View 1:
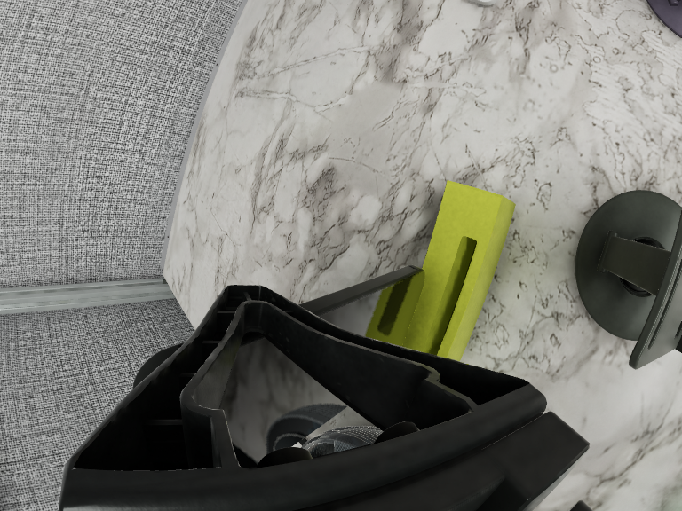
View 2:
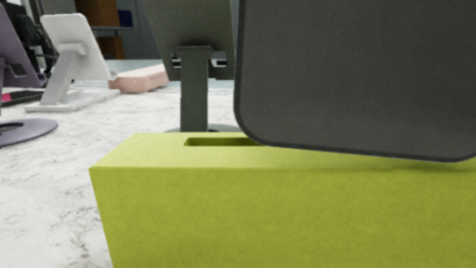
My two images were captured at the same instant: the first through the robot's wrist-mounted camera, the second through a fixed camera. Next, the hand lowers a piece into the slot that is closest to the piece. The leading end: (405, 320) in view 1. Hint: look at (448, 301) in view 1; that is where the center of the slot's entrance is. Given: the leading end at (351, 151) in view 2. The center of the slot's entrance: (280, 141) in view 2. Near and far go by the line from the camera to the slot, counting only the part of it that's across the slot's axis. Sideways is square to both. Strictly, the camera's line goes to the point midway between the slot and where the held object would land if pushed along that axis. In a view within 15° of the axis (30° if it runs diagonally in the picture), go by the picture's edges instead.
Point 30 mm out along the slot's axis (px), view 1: (425, 311)

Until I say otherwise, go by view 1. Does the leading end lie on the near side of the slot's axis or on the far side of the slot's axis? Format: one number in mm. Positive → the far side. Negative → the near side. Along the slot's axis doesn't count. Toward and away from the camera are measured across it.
27.0

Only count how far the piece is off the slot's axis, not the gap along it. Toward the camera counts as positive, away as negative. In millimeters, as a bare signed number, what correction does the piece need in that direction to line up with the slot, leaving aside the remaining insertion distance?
27.0
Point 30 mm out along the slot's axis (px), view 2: (282, 58)
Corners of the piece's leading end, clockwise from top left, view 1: (414, 271), (427, 276), (396, 363), (386, 357)

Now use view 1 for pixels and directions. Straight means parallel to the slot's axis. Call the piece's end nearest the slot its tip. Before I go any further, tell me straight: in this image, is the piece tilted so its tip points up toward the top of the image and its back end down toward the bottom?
Yes
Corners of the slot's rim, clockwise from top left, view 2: (188, 137), (376, 137), (386, 146), (182, 146)
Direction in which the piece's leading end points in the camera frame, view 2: [-0.06, 0.95, 0.30]
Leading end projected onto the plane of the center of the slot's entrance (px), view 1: (409, 318)

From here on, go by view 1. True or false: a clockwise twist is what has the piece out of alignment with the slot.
True
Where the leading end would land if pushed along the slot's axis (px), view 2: (349, 165)
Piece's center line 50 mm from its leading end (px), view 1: (354, 352)

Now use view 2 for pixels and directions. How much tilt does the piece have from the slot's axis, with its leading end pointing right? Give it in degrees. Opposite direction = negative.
-4

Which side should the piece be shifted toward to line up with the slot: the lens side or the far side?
the far side
